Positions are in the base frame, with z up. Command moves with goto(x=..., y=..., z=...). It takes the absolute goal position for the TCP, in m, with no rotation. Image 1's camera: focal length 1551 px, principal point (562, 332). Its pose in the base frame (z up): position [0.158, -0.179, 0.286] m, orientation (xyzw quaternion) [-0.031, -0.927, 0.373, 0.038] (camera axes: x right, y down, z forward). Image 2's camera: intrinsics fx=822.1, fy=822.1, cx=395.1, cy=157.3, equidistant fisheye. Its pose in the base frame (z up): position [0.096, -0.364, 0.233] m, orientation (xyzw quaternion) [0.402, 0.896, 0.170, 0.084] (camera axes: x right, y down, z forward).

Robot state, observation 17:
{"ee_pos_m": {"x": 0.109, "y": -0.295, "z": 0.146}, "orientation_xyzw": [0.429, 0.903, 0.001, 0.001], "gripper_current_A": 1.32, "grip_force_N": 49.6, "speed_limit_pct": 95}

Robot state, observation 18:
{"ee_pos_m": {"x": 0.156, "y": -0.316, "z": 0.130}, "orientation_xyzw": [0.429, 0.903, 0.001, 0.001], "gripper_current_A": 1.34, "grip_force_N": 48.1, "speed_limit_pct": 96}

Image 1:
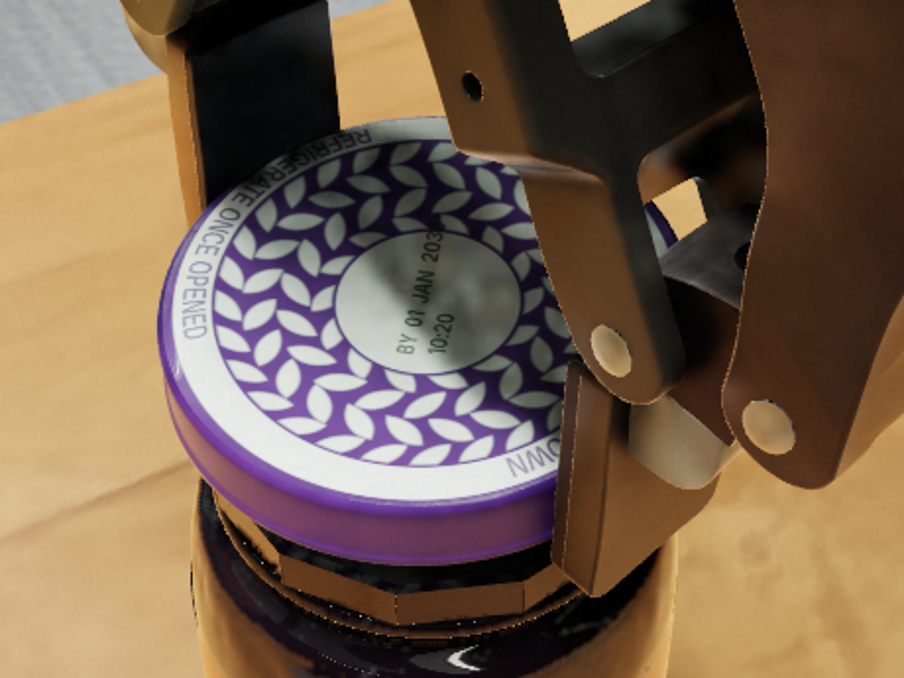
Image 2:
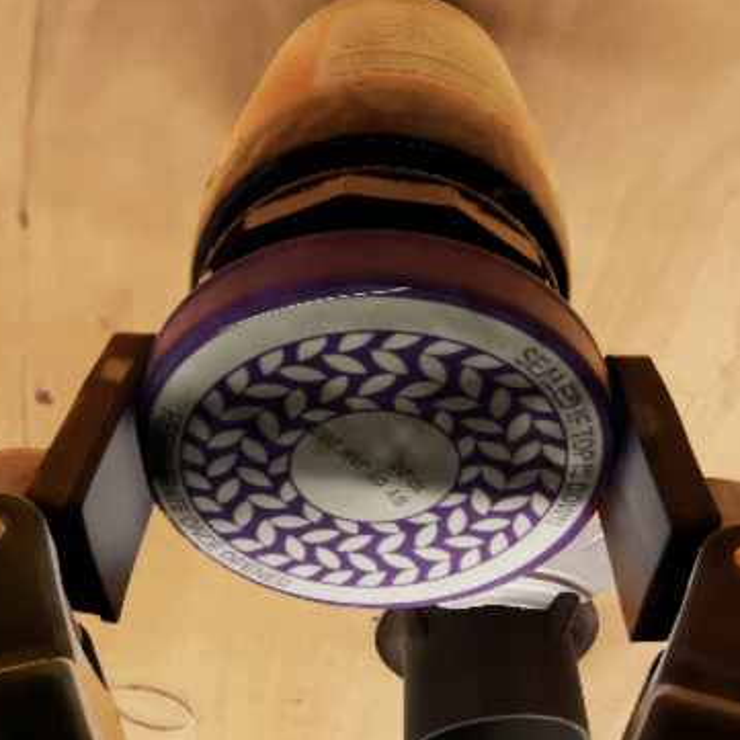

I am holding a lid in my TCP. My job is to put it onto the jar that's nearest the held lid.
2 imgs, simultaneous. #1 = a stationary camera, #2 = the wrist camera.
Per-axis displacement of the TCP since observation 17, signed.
{"x": 0.047, "y": -0.021, "z": -0.016}
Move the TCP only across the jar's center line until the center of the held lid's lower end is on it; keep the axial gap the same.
goto(x=0.156, y=-0.317, z=0.130)
